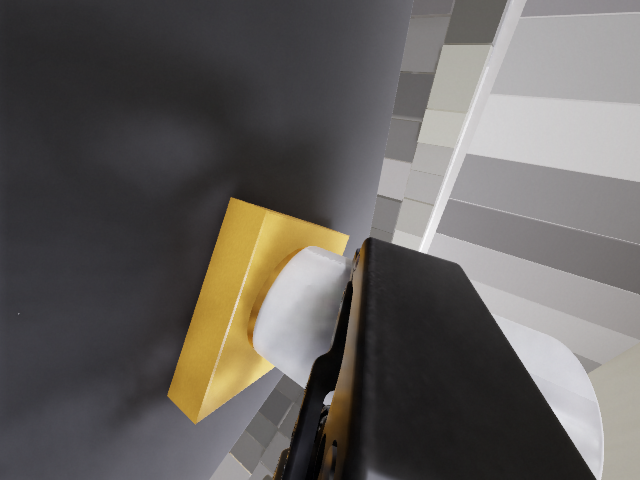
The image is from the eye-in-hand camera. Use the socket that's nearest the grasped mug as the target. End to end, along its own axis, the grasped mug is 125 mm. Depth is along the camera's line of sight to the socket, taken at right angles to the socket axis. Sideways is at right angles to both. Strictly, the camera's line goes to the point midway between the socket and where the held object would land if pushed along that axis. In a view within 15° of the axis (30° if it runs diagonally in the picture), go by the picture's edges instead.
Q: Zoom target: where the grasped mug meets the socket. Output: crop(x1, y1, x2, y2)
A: crop(130, 180, 390, 440)
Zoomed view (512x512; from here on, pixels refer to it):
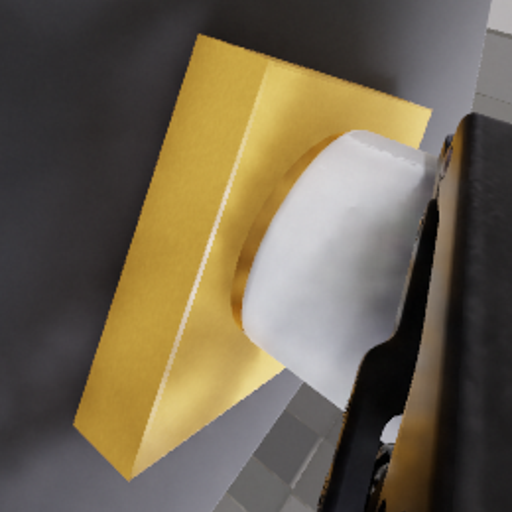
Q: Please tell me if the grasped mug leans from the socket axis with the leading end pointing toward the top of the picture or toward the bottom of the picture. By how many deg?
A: 0.0°
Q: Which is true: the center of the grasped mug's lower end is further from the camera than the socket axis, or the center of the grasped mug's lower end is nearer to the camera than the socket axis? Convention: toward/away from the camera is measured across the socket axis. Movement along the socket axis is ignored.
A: Nearer
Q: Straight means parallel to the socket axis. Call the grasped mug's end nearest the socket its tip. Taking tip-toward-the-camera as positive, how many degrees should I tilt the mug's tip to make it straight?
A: -7.4 degrees
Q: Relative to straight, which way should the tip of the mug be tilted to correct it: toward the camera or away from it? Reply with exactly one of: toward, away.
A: away
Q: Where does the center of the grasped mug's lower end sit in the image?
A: (314, 228)
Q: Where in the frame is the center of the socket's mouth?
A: (313, 231)
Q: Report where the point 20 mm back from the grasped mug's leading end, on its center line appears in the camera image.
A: (369, 258)
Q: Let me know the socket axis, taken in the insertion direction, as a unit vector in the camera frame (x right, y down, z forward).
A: [-0.85, -0.33, 0.41]
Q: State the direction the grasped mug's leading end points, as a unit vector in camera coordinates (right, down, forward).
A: [-0.88, -0.38, 0.29]
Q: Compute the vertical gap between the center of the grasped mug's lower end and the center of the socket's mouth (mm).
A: 6
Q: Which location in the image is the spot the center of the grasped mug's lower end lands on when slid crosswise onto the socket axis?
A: (328, 239)
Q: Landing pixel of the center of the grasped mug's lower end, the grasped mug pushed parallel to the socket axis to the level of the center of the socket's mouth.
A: (298, 220)
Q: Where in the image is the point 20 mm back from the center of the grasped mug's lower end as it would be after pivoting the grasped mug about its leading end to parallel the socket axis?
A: (367, 257)
